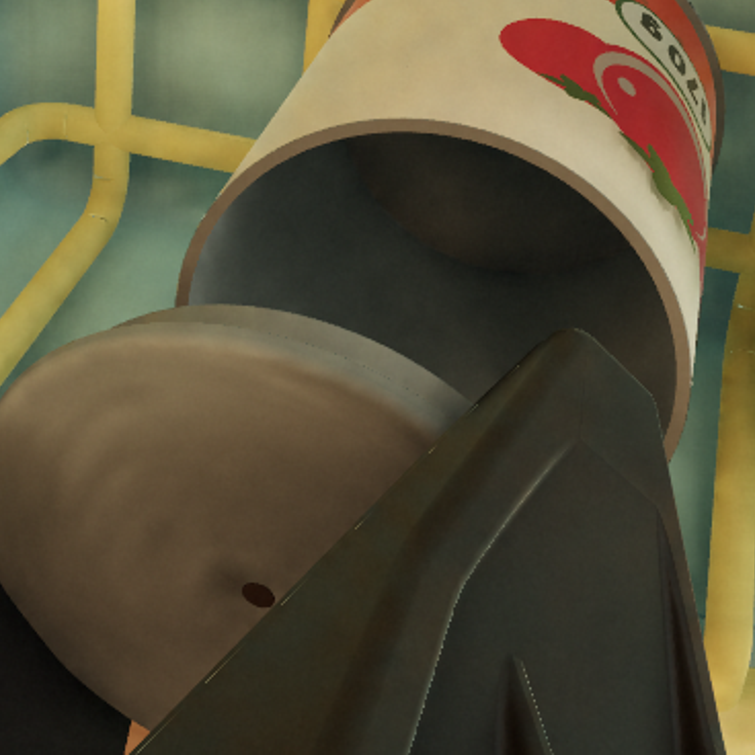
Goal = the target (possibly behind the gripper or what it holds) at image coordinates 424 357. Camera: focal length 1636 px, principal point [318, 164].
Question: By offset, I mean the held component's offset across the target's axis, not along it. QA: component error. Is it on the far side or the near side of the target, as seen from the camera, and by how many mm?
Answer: Far side, 4 mm
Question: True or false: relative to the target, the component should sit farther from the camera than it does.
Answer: False
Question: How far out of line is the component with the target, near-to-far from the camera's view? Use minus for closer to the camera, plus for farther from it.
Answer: +4 mm
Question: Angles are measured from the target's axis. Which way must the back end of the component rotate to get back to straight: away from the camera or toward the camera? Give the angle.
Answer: Toward the camera, 9°
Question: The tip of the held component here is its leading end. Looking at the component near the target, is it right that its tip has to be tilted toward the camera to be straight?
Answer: No
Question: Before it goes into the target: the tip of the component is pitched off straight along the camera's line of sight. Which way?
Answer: Toward the lens
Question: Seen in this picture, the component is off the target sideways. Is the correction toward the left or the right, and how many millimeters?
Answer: Toward the right, 5 mm
